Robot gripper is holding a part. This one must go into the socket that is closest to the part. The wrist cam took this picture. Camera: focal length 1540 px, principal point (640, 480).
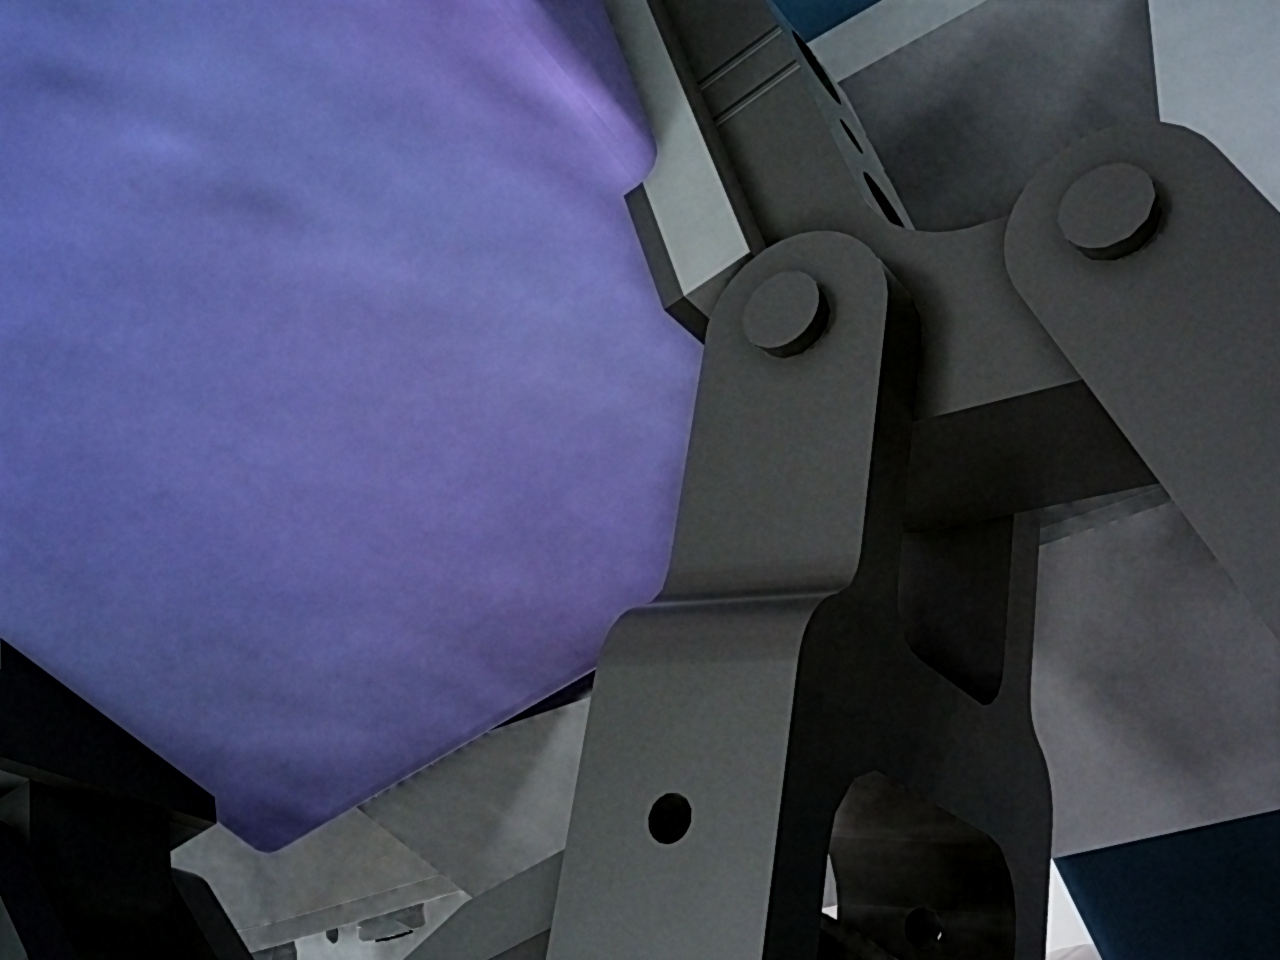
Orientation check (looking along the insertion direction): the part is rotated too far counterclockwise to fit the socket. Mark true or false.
True
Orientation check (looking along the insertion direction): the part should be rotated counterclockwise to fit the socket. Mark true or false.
False
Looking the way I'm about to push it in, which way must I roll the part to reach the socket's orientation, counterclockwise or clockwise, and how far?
Clockwise, 15°.
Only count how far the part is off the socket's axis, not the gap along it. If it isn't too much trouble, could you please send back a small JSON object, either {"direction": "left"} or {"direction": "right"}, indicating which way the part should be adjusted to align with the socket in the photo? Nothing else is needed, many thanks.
{"direction": "right"}
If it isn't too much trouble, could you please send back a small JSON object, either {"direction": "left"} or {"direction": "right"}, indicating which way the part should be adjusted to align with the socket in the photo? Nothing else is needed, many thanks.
{"direction": "right"}
